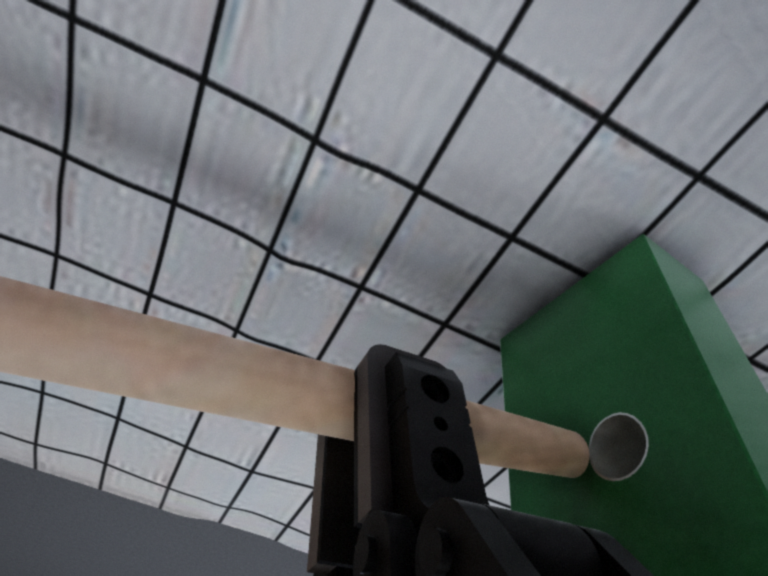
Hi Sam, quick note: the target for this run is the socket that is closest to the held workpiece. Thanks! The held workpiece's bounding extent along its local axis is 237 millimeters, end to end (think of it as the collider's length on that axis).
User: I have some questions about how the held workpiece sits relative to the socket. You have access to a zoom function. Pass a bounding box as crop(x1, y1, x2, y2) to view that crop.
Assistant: crop(410, 296, 690, 576)
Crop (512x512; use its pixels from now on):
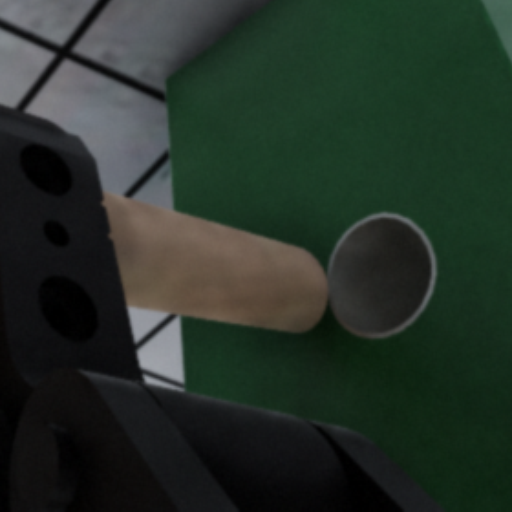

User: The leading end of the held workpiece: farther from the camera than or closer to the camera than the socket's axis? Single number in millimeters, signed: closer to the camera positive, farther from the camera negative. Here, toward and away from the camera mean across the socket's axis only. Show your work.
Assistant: Leading end at (300, 290), socket at (377, 273)
Gap along the axis ≈ 2.8 mm
Pushed straight in, it lands at (313, 297)
Its miss has a component of 45.7 px farther from the camera
Scale that way ≈ 5.49 px/mm
Offset = 45.7 / 5.49 = 8.3 mm
=> -8.3

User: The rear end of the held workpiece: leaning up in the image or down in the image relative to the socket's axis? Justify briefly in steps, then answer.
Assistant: Leading end at (300, 290)
20 mm back along its center line: (197, 266)
If it were straight, that would be at (201, 234)
The difference has a component of 29.4 px down in the image
At about 7.01 px/mm, that's 29.4 / 7.01 = 4.2 mm
Its rear end leans asin(4.2 / 20) = 12° that way, so its leading end points up in the image
=> down

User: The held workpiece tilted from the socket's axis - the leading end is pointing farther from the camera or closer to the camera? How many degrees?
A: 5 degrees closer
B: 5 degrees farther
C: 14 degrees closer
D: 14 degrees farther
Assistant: B

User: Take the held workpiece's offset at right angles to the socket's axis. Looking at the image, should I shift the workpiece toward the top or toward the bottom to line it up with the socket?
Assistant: Shift it toward the top of the image.

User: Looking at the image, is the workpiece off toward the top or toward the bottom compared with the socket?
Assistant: It's off toward the bottom of the image.
